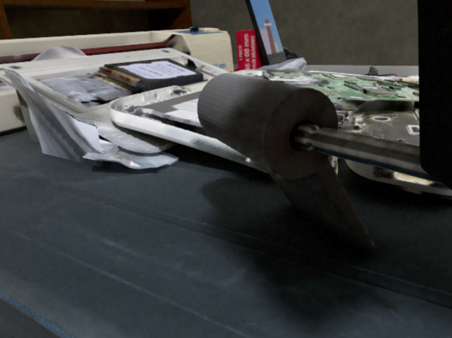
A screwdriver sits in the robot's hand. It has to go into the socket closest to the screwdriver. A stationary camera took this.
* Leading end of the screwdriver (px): (302, 135)
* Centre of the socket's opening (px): (303, 135)
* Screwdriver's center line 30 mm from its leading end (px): (381, 153)
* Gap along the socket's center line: 0.4 mm
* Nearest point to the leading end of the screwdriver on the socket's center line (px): (303, 135)

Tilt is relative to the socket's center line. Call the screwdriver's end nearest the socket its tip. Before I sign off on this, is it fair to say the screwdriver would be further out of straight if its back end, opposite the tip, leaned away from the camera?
Yes

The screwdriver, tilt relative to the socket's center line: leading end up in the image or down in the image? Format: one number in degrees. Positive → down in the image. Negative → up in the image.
6

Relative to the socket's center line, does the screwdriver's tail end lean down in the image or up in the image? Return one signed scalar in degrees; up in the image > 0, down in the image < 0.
6

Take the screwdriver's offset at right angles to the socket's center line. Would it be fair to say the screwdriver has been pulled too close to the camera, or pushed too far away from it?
pulled

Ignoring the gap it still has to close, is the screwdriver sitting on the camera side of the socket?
Yes
